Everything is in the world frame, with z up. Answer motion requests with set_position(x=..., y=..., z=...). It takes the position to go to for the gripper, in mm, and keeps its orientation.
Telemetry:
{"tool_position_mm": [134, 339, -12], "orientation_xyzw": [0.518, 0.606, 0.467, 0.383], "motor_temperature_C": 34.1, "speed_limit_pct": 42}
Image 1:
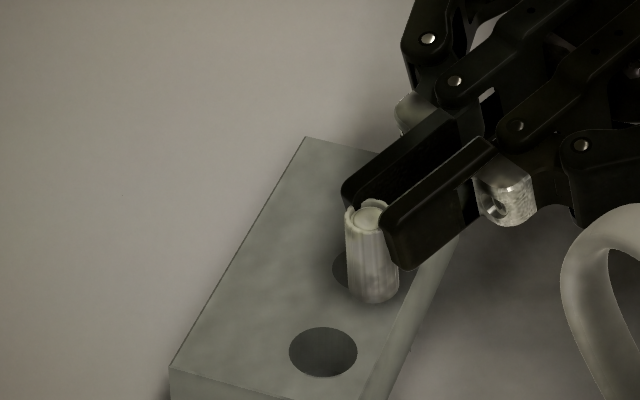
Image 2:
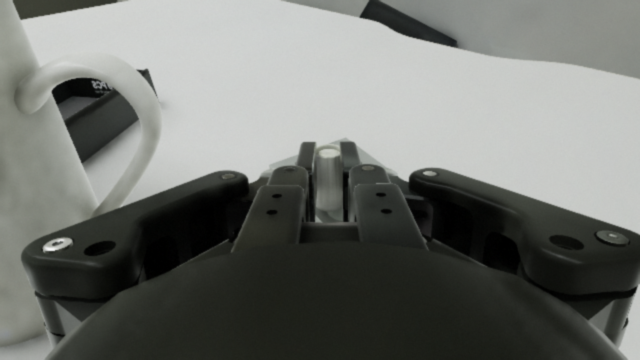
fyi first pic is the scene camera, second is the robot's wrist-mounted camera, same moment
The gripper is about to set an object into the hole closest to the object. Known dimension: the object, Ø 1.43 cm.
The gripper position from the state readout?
[134, 339, -12]

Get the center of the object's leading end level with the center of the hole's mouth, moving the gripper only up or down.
set_position(x=134, y=339, z=-13)
